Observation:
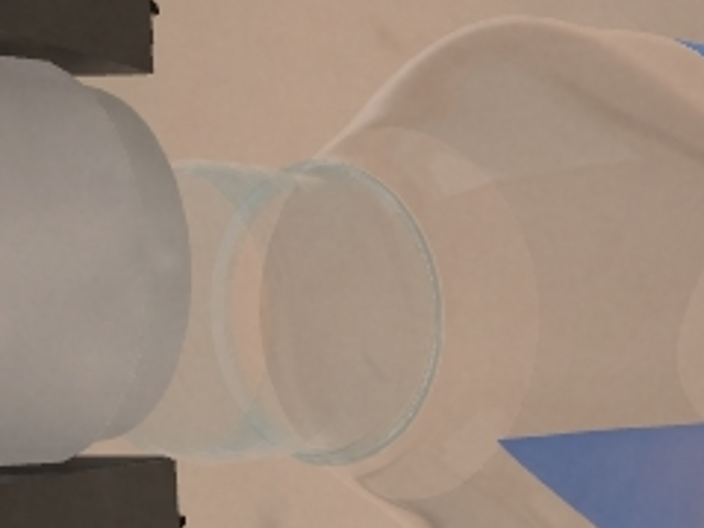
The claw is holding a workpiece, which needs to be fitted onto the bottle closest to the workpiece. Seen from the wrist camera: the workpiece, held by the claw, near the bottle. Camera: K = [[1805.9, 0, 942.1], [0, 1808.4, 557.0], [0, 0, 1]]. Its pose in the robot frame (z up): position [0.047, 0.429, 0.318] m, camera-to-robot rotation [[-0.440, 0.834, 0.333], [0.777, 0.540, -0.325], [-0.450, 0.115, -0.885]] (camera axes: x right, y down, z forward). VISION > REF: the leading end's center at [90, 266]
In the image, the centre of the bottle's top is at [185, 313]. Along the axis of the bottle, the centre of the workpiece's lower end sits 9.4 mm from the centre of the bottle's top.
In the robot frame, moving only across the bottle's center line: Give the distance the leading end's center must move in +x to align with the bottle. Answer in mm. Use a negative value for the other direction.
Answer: 3.5
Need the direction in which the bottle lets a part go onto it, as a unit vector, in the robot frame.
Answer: [0.00, 0.00, -1.00]
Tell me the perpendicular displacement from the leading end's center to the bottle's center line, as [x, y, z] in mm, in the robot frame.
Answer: [3.5, 1.8, 0.0]
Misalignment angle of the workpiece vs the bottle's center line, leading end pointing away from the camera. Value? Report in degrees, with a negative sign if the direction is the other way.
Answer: -8
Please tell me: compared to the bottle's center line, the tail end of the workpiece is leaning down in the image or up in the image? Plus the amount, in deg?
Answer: 0 degrees
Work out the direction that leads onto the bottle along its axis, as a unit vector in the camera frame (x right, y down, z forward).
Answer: [0.45, -0.12, 0.89]
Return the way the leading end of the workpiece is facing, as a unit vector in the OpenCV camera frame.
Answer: [0.57, -0.10, 0.82]
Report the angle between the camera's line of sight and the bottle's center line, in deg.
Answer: 49
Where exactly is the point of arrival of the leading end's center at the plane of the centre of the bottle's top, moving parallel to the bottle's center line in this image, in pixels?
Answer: [184, 269]
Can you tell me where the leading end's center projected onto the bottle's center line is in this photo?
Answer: [92, 313]
